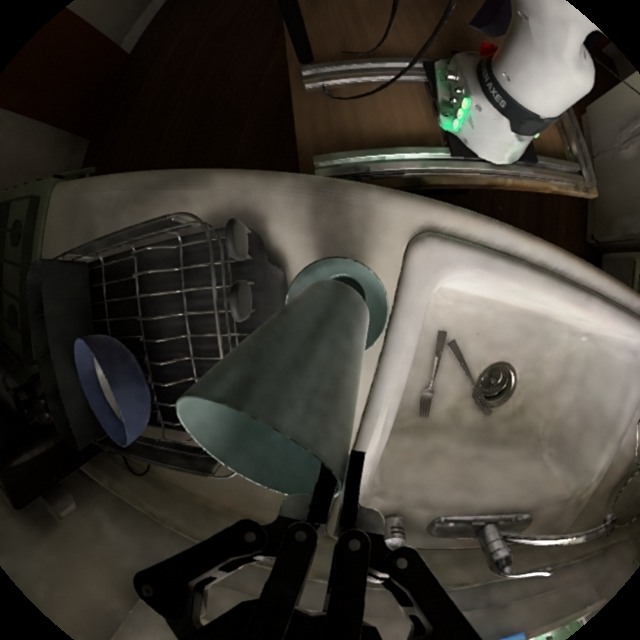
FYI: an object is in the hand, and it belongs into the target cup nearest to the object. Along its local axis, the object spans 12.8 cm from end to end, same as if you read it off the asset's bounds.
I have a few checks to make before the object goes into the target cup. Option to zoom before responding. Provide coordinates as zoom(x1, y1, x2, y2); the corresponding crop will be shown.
zoom(140, 130, 500, 490)
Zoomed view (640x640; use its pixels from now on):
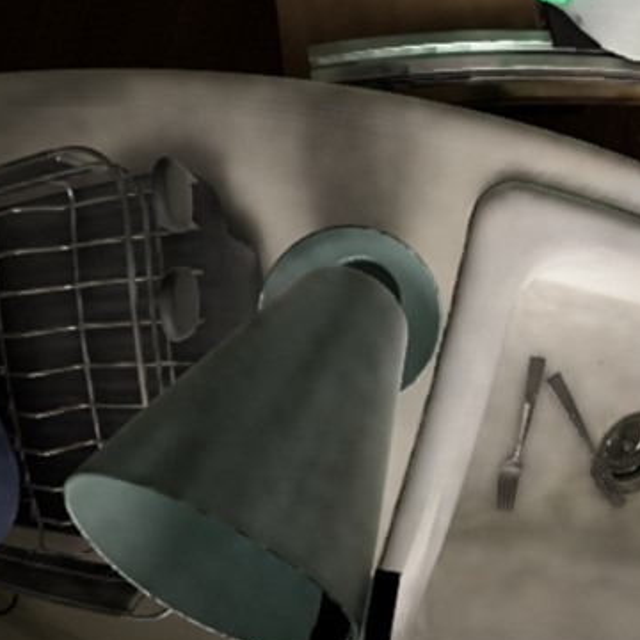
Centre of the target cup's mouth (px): (348, 319)
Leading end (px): (343, 321)
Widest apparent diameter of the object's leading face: 126 px
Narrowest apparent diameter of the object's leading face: 100 px
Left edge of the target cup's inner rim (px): (260, 317)
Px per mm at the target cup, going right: 2.1
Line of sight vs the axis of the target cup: 7.7 degrees
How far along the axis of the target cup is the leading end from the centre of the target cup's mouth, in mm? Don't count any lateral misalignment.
Unclear when looking along the axis: roughly 3 to 28 mm. A side view would settle it.
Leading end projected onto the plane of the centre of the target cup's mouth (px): (347, 317)
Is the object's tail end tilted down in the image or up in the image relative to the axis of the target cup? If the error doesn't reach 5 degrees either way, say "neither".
Down
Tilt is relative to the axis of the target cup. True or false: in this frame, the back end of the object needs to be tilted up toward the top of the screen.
True
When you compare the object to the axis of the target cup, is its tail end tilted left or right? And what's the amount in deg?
12.8 degrees left
